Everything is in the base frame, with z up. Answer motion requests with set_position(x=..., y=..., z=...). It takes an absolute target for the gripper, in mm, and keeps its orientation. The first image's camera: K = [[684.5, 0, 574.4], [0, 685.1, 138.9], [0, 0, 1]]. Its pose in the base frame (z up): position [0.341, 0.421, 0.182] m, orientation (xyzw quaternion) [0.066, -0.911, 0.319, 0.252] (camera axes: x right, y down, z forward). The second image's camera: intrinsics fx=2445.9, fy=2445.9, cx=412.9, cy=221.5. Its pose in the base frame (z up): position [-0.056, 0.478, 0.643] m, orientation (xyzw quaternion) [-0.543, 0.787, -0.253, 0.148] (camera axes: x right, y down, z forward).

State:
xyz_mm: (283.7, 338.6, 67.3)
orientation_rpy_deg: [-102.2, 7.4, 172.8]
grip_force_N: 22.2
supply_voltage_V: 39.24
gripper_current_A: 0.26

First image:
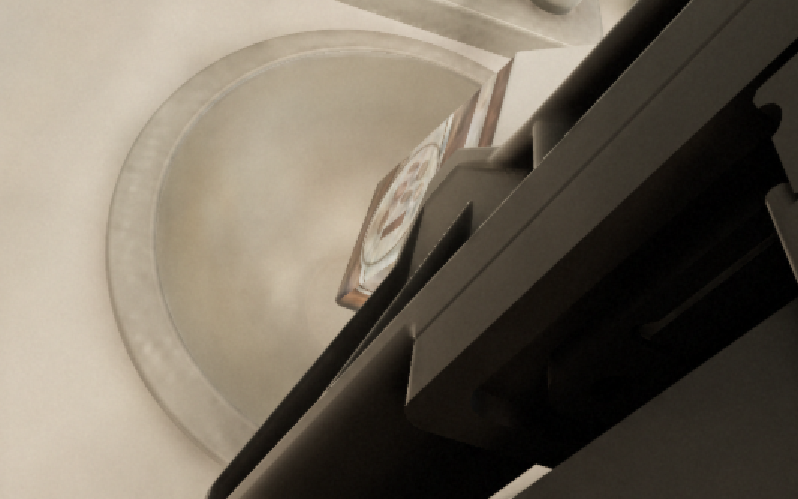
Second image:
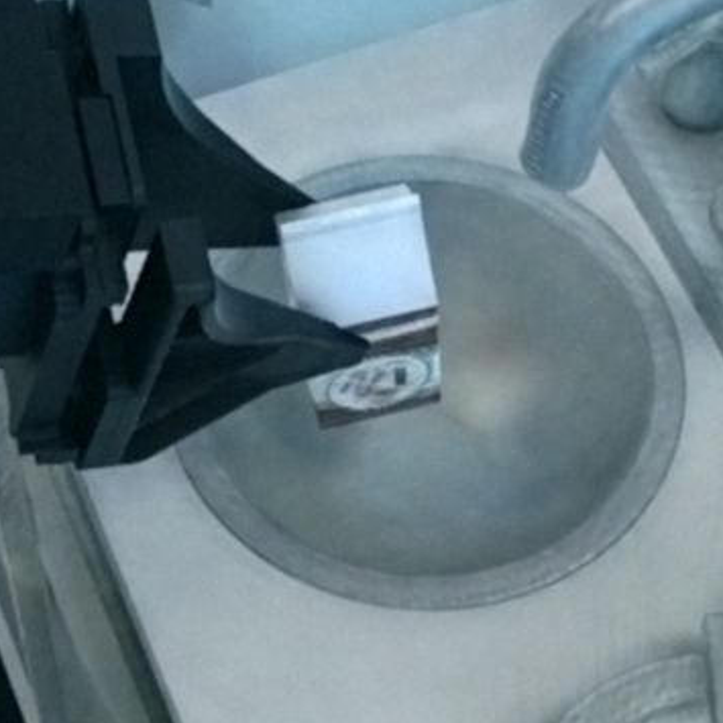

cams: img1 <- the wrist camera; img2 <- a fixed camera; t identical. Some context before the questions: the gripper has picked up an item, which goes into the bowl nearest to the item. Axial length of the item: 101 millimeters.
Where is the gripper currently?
(283.7, 338.6, 67.3)
